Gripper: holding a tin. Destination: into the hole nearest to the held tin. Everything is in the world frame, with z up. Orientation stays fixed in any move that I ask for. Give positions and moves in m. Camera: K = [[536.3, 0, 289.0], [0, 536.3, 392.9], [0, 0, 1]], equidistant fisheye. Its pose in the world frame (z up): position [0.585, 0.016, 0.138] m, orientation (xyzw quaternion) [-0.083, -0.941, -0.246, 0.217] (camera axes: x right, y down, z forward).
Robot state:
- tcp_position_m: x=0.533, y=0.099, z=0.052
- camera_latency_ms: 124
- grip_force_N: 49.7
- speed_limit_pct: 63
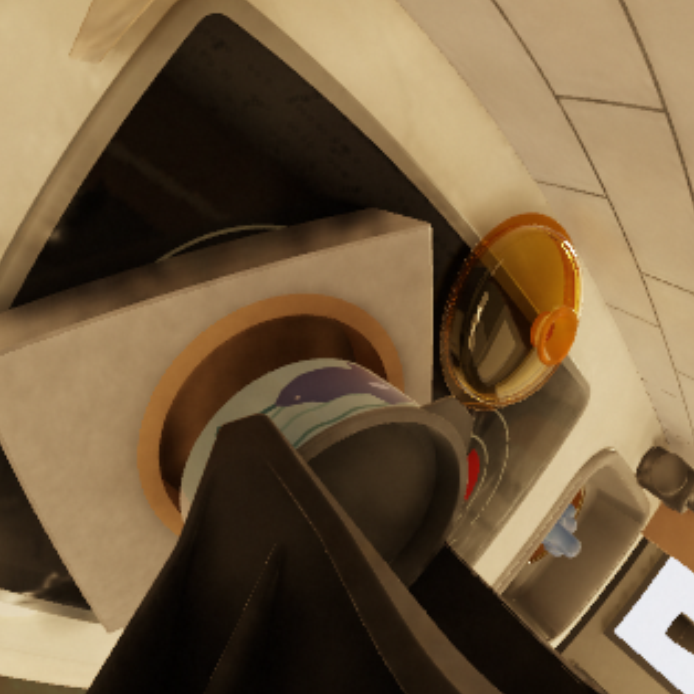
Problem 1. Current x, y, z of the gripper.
x=0.533, y=0.099, z=0.052

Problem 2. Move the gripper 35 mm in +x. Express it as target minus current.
x=0.035, y=0.000, z=0.000

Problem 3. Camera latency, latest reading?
124 ms

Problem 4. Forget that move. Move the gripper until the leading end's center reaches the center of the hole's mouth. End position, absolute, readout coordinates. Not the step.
x=0.533, y=0.092, z=0.044
